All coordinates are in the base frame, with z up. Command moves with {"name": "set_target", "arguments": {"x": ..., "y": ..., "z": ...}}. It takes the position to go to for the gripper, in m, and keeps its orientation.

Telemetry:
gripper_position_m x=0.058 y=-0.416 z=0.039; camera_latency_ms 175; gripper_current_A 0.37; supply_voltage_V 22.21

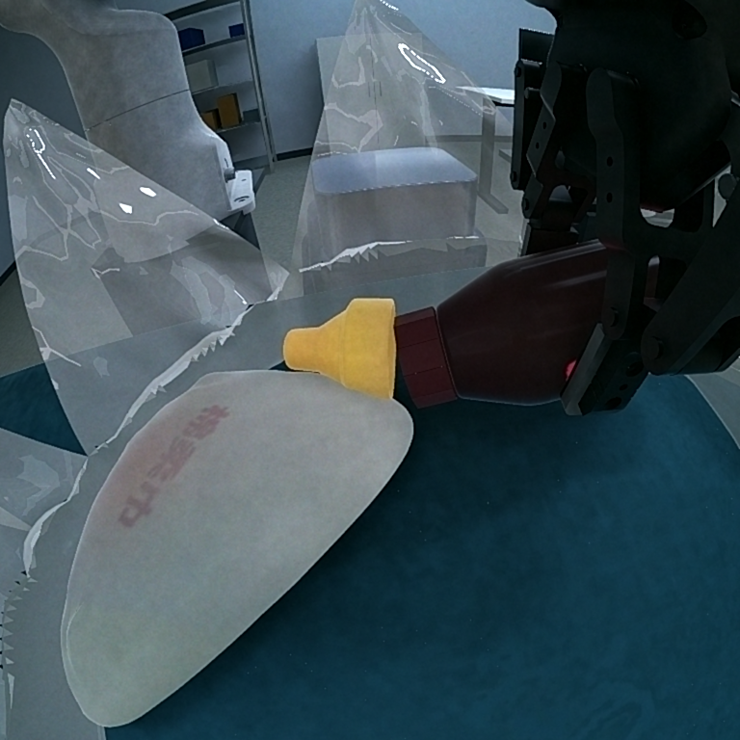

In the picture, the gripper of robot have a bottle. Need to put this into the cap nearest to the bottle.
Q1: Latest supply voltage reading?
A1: 22.21 V
